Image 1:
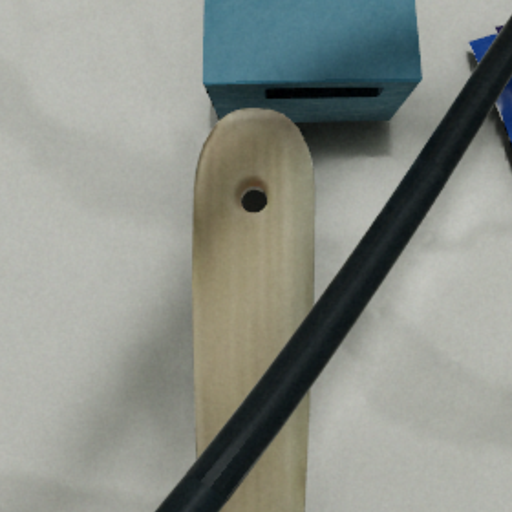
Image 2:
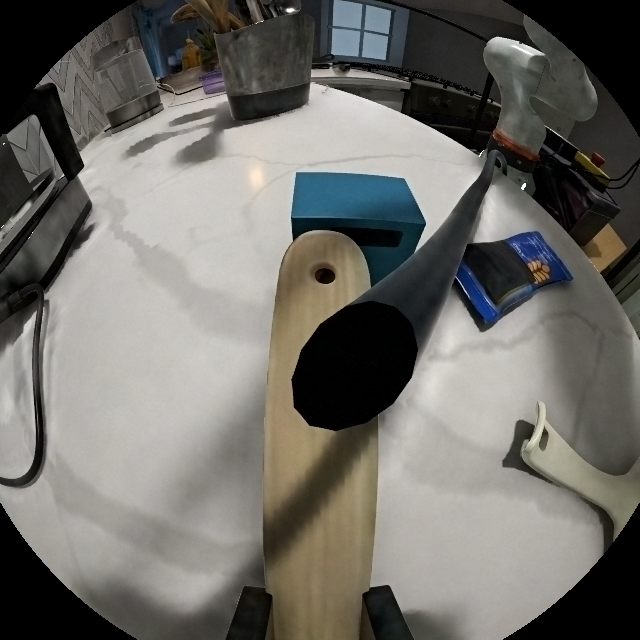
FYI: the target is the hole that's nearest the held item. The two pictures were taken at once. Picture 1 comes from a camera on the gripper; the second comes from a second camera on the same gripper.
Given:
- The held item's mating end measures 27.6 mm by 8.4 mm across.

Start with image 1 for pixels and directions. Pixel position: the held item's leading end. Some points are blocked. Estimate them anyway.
[257, 110]
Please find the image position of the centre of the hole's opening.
[323, 92]
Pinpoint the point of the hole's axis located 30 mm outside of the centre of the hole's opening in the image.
[327, 216]
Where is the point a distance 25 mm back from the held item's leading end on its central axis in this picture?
[253, 217]
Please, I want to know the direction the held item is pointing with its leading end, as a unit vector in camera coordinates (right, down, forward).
[0.03, -0.99, 0.14]
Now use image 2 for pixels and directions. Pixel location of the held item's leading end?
[325, 236]
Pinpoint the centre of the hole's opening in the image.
[366, 237]
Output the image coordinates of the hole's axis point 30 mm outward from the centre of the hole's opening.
[377, 302]
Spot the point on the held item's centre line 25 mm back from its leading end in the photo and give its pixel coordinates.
[323, 295]
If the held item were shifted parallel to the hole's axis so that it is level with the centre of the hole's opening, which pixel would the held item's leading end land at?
[325, 227]
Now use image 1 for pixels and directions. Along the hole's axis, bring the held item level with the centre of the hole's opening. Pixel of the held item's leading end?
[256, 89]
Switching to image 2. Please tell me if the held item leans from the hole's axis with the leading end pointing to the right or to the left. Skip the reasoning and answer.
Right
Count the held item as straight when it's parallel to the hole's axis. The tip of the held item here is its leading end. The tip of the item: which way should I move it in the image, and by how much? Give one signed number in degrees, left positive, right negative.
3°
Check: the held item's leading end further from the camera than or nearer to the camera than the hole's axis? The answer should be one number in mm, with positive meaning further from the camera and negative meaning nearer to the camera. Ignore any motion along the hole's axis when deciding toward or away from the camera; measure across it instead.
-7.3
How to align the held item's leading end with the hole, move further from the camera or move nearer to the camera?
Further
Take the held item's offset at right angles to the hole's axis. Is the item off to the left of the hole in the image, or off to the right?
It's off to the left.
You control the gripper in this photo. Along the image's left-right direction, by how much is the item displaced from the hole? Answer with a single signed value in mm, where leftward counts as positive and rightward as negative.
+14.9 mm
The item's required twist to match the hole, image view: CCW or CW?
CCW
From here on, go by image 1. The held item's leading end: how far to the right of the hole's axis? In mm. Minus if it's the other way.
-15.9
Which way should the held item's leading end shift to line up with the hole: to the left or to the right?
Right
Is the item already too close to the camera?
Yes
